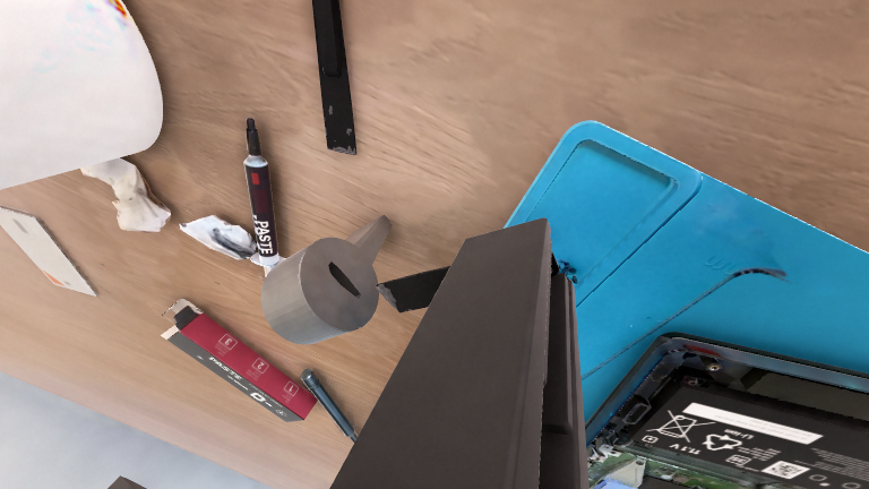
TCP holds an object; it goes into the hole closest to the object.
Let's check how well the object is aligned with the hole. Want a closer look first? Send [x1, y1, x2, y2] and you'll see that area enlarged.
[270, 230, 440, 400]
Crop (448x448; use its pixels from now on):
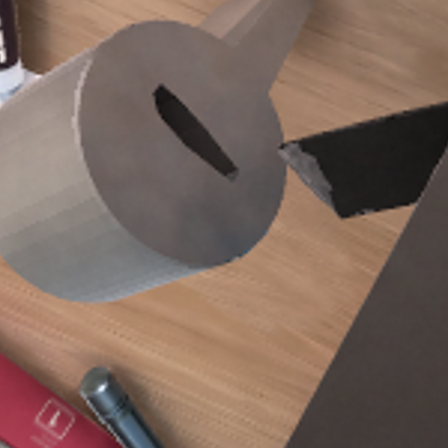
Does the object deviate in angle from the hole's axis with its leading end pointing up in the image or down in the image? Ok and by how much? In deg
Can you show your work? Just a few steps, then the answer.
Leading end at [304, 183]
20 mm back along its center line: [420, 158]
If it were straight, that would be at [417, 141]
The difference has a component of 17.0 px down in the image
At about 7.86 px/mm, that's 17.0 / 7.86 = 2.2 mm
Its tail end leans asin(2.2 / 20) = 6° that way, so its leading end points up in the image
Answer: Up, 6°
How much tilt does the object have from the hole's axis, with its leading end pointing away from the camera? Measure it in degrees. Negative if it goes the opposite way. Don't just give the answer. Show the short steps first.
Leading end at [304, 183]
20 mm back along its center line: [420, 158]
If it were straight, that would be at [417, 141]
The difference has a component of 2.7 px closer to the camera
At about 4.2 px/mm, that's 2.7 / 4.2 = 0.6 mm
Its tail end leans asin(0.6 / 20) = 2° that way, so its leading end points farther from the camera
Answer: 2
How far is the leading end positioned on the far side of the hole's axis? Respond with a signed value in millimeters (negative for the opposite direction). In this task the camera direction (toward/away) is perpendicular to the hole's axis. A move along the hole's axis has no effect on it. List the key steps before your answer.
Leading end at [304, 183], hole at [195, 136]
Gap along the axis ≈ 13.3 mm
Pushed straight in, it lands at [239, 208]
Its miss has a component of 14.5 px farther from the camera
Scale that way ≈ 5.14 px/mm
Offset = 14.5 / 5.14 = 2.8 mm
Answer: 2.8
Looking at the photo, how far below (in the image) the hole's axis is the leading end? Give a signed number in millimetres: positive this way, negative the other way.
12.2
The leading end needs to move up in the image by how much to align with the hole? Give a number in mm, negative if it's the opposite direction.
12.2
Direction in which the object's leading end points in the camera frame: [-0.83, 0.26, 0.50]
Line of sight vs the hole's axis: 43°
